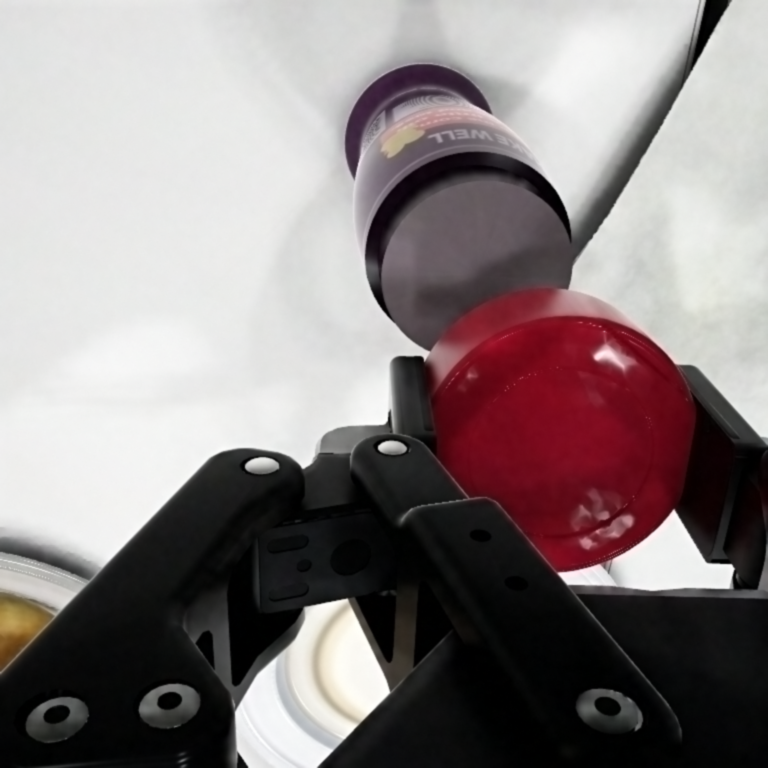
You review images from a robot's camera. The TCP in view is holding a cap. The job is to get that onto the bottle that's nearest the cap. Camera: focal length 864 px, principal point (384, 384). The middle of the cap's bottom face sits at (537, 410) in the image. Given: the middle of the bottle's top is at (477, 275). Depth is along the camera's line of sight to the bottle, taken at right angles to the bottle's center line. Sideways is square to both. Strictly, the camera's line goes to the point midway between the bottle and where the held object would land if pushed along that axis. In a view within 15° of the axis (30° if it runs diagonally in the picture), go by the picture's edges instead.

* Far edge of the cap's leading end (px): (581, 510)
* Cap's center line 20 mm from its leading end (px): (559, 453)
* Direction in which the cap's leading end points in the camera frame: [-0.03, -0.35, 0.94]
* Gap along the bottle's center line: 30.8 mm
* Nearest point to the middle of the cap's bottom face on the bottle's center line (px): (506, 341)
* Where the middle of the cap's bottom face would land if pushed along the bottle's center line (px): (505, 337)

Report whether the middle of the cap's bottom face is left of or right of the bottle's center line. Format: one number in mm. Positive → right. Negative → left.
0.3

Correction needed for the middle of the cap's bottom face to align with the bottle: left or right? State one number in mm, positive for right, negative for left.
-0.3

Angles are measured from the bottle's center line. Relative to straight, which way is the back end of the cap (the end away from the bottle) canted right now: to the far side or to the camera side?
Camera side

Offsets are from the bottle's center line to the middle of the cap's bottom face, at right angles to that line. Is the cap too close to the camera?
No.

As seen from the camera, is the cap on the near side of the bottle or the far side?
far
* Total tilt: 11 degrees
